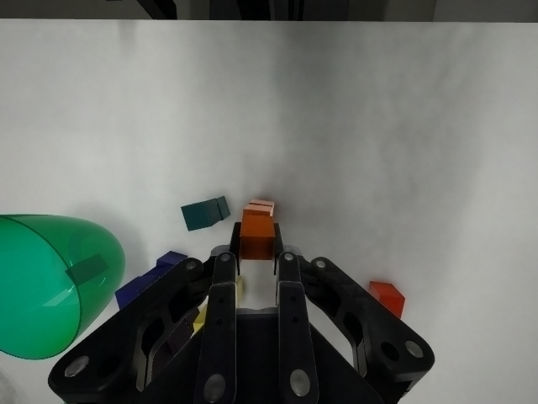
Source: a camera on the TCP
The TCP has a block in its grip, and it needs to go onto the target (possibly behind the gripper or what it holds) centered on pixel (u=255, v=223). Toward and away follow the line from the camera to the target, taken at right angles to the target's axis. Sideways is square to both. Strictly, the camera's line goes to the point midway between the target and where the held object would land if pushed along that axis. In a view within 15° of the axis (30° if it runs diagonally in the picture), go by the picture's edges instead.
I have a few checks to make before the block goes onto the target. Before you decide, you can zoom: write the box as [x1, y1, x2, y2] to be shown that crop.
[210, 180, 310, 280]
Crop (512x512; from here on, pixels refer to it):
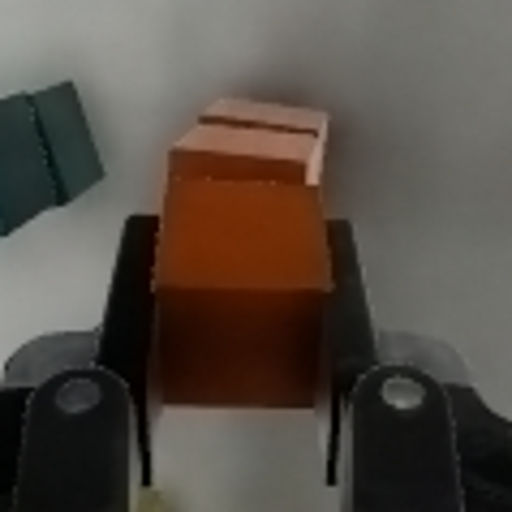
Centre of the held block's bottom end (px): [240, 239]
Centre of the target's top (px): [233, 223]
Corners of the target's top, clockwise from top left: [167, 146], [309, 160], [297, 298], [159, 282]
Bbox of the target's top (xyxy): [159, 146, 309, 298]
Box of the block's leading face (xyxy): [164, 176, 321, 296]
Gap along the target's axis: 9.4 mm
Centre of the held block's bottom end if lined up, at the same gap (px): [223, 238]
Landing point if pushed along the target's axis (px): [248, 223]
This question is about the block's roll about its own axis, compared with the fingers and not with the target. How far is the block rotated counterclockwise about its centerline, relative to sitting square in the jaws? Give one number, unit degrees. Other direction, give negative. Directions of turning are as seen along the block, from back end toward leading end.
-2
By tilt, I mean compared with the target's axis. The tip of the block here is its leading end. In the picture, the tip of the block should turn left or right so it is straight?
right
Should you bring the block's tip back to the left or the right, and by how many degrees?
The right, 19°
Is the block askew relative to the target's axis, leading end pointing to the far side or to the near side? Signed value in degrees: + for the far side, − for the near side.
-16
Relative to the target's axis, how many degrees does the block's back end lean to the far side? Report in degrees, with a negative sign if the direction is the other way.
16
